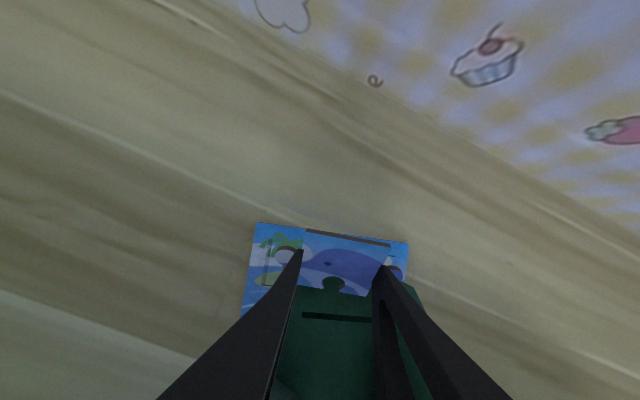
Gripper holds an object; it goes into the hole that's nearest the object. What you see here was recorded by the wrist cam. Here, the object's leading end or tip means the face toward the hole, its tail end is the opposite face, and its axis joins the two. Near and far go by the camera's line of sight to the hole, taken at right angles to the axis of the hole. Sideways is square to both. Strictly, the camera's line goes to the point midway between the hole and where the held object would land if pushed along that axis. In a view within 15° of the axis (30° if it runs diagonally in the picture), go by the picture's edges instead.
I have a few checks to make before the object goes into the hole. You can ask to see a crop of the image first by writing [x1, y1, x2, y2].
[200, 120, 480, 400]
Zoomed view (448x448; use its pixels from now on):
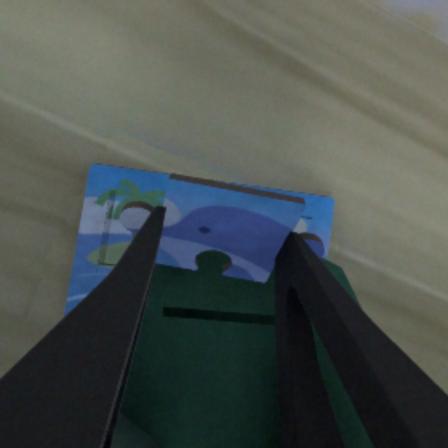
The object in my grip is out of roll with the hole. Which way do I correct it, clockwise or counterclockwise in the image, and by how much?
Counterclockwise, by 6°.
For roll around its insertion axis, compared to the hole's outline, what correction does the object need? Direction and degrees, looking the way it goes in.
Counterclockwise 6°
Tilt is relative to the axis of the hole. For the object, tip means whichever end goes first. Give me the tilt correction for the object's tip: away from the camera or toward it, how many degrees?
Toward the camera, 4°
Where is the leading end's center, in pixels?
(209, 269)
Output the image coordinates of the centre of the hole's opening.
(256, 318)
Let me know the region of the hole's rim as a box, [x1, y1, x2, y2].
[162, 306, 345, 330]
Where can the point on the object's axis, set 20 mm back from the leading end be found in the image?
(222, 232)
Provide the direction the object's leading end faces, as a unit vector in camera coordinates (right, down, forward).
[-0.18, 0.81, 0.55]
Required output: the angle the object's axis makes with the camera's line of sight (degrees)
35
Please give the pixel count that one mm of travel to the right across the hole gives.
3.1
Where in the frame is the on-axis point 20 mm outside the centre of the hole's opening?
(275, 283)
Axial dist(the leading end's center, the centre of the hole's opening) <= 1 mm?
No
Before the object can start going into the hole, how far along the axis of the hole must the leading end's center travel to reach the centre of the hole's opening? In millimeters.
11.0 mm
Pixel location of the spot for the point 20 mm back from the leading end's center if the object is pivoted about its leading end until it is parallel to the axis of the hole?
(223, 229)
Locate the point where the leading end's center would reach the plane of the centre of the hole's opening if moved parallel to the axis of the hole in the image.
(202, 288)
